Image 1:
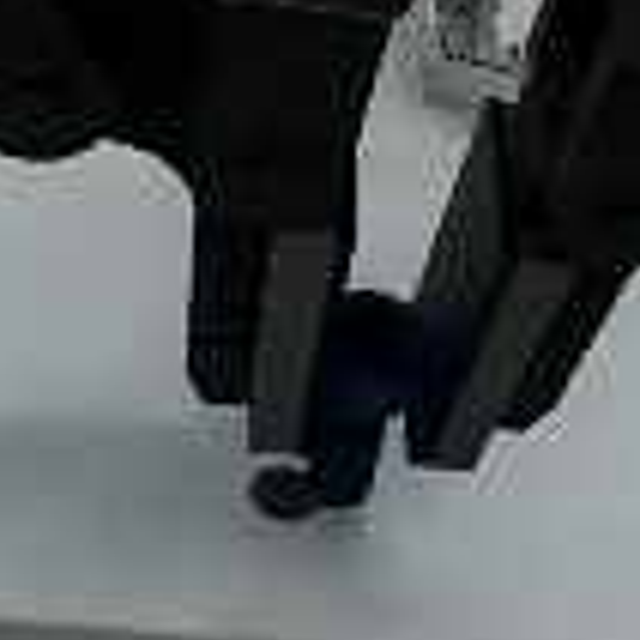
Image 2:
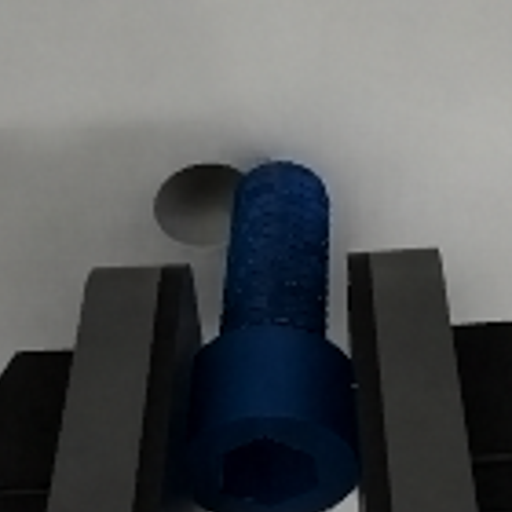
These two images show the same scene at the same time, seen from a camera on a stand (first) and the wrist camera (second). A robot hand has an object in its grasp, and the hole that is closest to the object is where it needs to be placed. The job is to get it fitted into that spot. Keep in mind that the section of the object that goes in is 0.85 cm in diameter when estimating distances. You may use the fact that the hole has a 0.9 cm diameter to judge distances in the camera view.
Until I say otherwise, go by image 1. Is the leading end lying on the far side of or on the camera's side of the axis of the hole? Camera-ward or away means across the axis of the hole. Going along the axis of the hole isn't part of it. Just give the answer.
far side
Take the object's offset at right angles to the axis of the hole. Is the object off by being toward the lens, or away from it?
Away from the lens, 3 mm.
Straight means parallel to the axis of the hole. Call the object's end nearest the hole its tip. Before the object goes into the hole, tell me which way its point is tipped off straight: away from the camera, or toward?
Away
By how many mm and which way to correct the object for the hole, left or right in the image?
6 mm left
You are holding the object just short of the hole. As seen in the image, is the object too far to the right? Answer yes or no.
Yes
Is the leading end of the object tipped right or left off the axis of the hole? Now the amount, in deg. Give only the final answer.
5° right
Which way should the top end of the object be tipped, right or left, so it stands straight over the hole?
It should be tipped right.
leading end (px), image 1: (338, 484)
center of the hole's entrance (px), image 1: (285, 493)
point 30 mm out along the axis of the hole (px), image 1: (344, 310)
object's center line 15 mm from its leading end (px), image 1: (355, 409)
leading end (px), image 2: (282, 196)
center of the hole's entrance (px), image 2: (207, 207)
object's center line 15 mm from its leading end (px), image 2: (275, 331)
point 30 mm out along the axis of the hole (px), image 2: (221, 473)
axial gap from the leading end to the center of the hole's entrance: 1 mm
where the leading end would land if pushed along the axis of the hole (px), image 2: (280, 187)
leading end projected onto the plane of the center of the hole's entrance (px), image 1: (336, 491)
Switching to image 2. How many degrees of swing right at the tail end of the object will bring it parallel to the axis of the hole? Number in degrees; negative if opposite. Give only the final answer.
7
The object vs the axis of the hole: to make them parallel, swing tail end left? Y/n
no
